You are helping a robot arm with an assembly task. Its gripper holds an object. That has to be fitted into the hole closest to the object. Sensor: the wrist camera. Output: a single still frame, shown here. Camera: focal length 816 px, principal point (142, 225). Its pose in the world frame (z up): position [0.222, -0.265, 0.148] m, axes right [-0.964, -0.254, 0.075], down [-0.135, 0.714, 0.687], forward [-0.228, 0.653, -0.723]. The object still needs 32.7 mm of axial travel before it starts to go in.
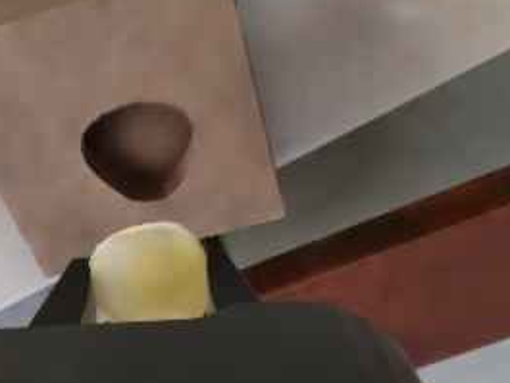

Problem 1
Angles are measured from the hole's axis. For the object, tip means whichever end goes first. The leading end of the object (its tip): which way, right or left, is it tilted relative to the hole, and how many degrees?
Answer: Right, 2°

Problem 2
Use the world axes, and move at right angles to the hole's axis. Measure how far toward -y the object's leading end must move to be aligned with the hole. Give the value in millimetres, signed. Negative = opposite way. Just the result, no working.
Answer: 5

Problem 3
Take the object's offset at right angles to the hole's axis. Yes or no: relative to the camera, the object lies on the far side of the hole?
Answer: Yes

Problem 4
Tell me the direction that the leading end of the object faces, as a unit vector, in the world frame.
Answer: [-0.11, 0.19, -0.98]
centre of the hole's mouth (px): (142, 154)

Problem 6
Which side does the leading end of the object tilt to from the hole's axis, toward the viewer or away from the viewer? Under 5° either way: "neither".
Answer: away

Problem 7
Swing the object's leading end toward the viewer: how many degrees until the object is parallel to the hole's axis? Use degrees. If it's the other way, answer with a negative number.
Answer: 12
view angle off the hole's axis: 39°
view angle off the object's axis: 35°
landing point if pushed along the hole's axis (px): (142, 171)
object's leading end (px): (154, 271)

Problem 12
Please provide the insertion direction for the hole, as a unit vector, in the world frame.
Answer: [0.00, 0.00, -1.00]
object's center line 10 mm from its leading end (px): (155, 300)
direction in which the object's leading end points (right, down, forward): [-0.01, -0.52, 0.85]
